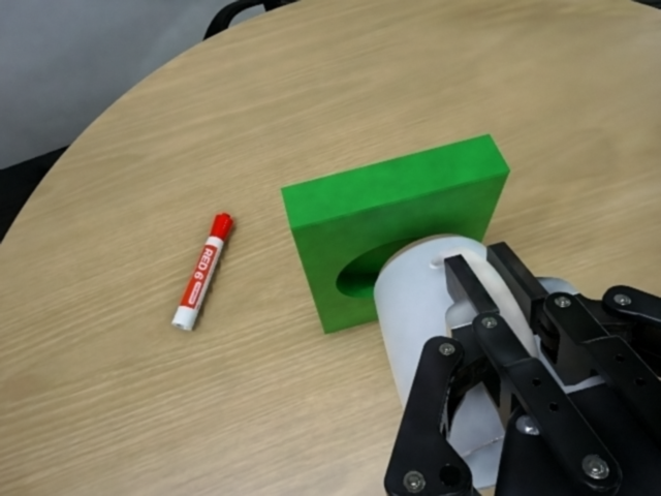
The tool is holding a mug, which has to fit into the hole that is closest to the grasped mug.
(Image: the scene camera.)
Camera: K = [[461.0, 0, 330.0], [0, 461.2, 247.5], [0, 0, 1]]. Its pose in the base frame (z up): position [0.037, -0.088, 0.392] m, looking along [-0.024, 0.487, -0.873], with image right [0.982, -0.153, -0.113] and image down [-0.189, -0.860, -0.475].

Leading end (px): [427, 271]
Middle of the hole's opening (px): [393, 270]
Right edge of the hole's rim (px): [450, 249]
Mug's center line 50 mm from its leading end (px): [457, 334]
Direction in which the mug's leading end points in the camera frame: [-0.22, -0.72, 0.66]
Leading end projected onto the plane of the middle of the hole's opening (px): [420, 254]

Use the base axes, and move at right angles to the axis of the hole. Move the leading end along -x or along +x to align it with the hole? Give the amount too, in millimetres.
-x, 19.6 mm

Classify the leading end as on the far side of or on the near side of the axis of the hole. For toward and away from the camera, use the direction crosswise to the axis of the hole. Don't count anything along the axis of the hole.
Near side

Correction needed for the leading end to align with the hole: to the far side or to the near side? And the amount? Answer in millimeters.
Far side, 9.1 mm

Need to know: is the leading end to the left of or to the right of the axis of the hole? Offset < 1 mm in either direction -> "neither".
Right

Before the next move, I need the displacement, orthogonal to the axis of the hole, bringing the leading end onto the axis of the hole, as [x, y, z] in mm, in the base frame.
[-19.6, -1.8, -13.0]

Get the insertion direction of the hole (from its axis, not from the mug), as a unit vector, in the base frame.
[-0.09, 1.00, 0.00]

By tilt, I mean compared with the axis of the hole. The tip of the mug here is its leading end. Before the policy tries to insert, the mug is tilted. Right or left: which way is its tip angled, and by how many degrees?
Left, 2 degrees

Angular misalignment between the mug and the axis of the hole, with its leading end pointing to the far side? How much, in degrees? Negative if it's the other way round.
+12

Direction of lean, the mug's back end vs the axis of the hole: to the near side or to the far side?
Near side
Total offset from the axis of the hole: 23.6 mm
